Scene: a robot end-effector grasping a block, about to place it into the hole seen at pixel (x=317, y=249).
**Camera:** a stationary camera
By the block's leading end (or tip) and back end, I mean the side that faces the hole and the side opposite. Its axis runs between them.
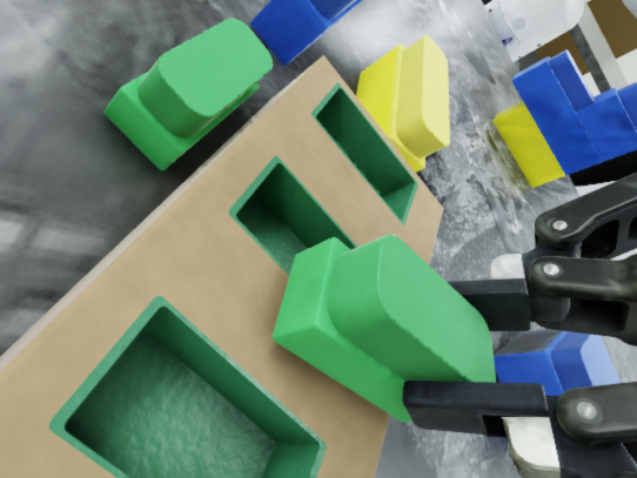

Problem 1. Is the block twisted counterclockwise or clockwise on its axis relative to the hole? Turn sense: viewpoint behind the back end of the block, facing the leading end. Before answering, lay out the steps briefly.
Across its leading end, its midline runs from [343, 385] to [355, 299]
Matched to the hole, that would run from [337, 380] to [361, 304]
So it's rolled about 11° counterclockwise
Answer: counterclockwise

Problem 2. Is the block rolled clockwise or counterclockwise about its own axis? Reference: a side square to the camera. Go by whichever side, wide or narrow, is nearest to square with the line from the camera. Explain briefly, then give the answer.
Across its leading end, its midline runs from [343, 385] to [355, 299]
Square to the camera, that would run from [362, 388] to [338, 294]
So it's rolled about 35° clockwise
Answer: clockwise

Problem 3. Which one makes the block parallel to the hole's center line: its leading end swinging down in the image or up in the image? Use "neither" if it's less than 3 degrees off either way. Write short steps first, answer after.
Leading end at [350, 339]
30 mm back along its center line: [425, 319]
If it were straight, that would be at [424, 325]
The difference has a component of 4.8 px up in the image
At about 3.57 px/mm, that's 4.8 / 3.57 = 1.3 mm
Its back end leans asin(1.3 / 30) = 2° that way, so its leading end points down in the image
Answer: neither

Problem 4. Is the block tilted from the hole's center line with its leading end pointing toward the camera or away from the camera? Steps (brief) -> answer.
Leading end at [350, 339]
30 mm back along its center line: [425, 319]
If it were straight, that would be at [424, 325]
The difference has a component of 3.7 px away from the camera
At about 1.88 px/mm, that's 3.7 / 1.88 = 2.0 mm
Its back end leans asin(2.0 / 30) = 4° that way, so its leading end points toward the camera
Answer: toward

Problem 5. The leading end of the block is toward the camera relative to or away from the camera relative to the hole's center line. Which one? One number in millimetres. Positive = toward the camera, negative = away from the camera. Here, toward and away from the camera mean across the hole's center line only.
1.0

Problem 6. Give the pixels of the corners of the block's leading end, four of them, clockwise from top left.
[295, 252], [407, 339], [403, 423], [270, 339]

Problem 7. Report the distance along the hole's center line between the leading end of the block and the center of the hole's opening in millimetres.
4.0 mm

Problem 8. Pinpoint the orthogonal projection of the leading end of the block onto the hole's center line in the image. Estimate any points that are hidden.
[325, 246]
